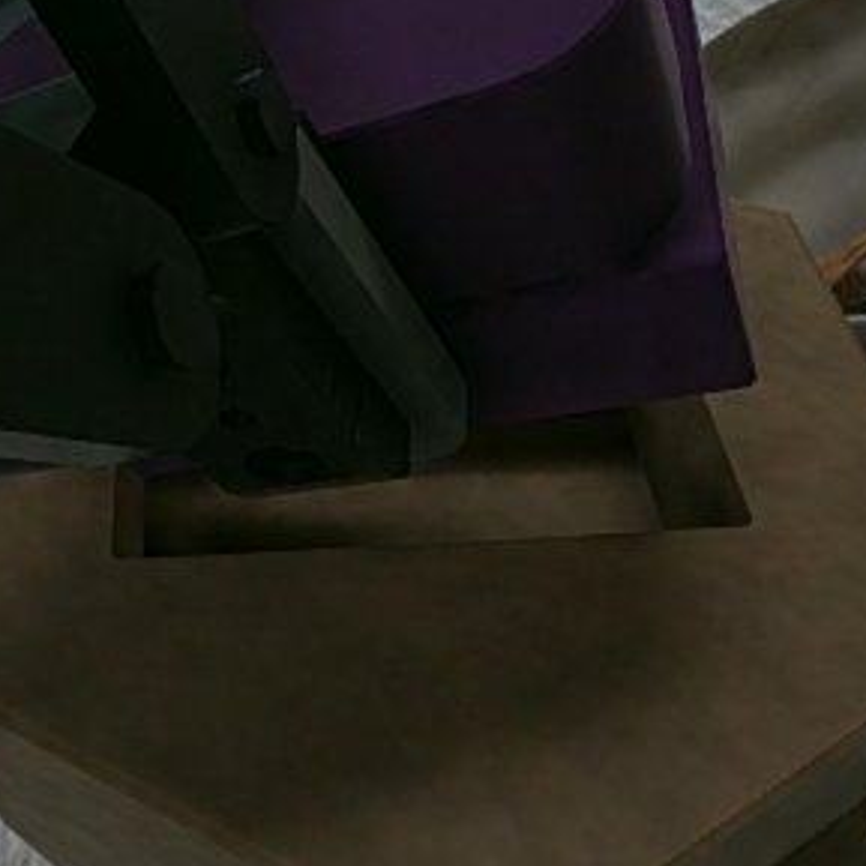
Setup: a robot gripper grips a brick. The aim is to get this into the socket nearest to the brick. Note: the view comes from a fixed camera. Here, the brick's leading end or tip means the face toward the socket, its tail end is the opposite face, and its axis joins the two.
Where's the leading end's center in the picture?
x=405, y=309
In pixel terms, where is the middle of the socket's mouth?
x=403, y=416
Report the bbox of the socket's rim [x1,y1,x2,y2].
[110, 289, 755, 560]
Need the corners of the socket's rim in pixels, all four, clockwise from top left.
x=122, y=328, x=661, y=289, x=755, y=526, x=110, y=560
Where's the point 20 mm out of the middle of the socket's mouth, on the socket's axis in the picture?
x=412, y=290
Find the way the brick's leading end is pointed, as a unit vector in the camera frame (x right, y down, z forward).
[0.50, 0.48, 0.72]
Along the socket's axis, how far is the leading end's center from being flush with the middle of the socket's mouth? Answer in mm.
17.7 mm
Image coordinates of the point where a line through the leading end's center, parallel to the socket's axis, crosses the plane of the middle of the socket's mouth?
x=398, y=418
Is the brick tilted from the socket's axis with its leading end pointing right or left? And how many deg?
Right, 22°
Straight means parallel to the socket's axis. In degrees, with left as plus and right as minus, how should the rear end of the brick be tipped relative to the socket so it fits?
-22°
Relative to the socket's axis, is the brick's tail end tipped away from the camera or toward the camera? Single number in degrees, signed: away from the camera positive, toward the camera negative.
-11
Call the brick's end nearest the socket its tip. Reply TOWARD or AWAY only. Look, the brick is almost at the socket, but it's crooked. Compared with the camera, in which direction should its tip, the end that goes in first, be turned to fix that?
TOWARD
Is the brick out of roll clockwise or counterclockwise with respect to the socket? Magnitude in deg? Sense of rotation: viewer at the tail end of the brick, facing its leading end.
Clockwise, 10°
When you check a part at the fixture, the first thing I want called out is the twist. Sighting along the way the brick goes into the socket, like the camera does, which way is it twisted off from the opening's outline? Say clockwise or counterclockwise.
clockwise
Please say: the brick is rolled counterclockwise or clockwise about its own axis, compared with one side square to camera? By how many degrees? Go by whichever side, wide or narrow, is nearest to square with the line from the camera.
Clockwise, 27°
